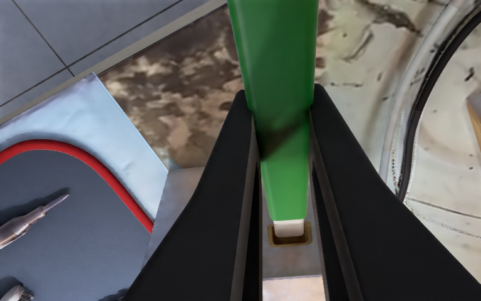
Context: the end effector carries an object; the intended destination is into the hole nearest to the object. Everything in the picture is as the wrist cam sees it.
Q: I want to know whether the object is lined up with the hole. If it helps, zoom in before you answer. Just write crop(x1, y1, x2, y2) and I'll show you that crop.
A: crop(180, 110, 360, 290)
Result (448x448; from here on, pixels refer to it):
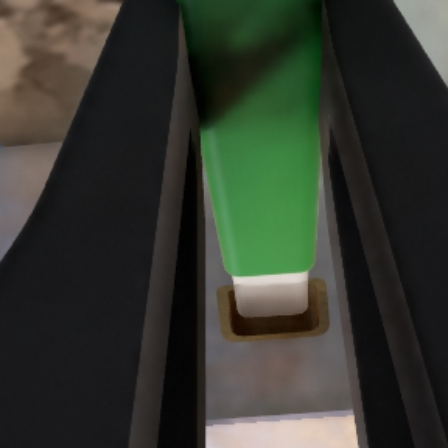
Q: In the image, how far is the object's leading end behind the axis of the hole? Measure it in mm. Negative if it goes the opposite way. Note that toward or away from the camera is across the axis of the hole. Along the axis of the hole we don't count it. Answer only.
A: 0.1
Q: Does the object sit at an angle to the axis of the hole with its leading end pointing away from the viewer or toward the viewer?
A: Away
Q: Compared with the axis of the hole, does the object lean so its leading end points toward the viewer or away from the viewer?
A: Away
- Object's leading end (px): (271, 294)
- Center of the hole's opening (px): (273, 309)
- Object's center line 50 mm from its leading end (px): (258, 119)
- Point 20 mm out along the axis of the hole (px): (262, 197)
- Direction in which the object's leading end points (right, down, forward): [0.12, 0.50, 0.86]
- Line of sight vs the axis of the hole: 45.9 degrees
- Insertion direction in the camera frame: [0.13, 0.83, 0.54]
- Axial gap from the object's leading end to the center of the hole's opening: 2.8 mm
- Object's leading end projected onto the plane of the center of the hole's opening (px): (272, 309)
